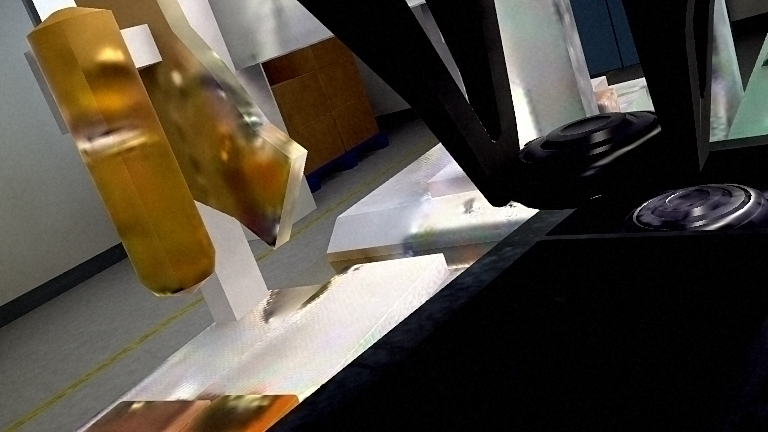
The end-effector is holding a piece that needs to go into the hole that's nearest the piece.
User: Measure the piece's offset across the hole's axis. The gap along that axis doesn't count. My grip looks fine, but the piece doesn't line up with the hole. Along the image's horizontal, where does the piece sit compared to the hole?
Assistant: To the right of it.

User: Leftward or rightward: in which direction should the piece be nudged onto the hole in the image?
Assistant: Leftward

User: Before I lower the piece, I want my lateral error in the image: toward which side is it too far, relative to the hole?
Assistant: The right.

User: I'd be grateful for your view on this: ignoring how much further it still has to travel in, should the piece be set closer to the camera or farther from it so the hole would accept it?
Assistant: closer

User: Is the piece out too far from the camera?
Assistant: Yes
